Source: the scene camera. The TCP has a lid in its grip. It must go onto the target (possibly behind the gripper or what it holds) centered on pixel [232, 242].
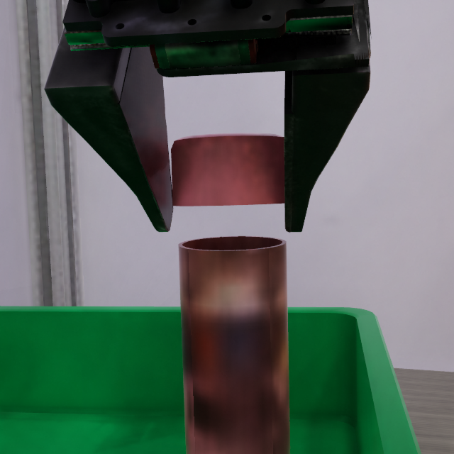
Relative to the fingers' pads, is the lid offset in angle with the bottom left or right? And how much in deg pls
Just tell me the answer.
0 degrees
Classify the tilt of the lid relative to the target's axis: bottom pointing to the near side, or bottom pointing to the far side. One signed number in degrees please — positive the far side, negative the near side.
-3
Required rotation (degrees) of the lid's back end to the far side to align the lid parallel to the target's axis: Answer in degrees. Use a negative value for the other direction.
-3
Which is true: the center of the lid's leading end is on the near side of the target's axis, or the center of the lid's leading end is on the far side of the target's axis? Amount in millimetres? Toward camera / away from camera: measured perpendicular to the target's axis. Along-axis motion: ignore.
Unclear from this view: probably between 14.0 mm to the near side and 1.0 mm to the near side. I'd look again from closer, or from another side.
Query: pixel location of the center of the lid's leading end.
(231, 204)
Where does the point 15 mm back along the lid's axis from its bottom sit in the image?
(230, 163)
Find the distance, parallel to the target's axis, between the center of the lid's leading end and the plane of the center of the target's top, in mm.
15.2 mm
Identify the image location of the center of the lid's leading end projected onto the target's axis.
(231, 203)
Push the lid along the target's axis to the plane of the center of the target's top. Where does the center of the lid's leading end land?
(232, 244)
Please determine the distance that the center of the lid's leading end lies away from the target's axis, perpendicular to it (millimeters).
3.5
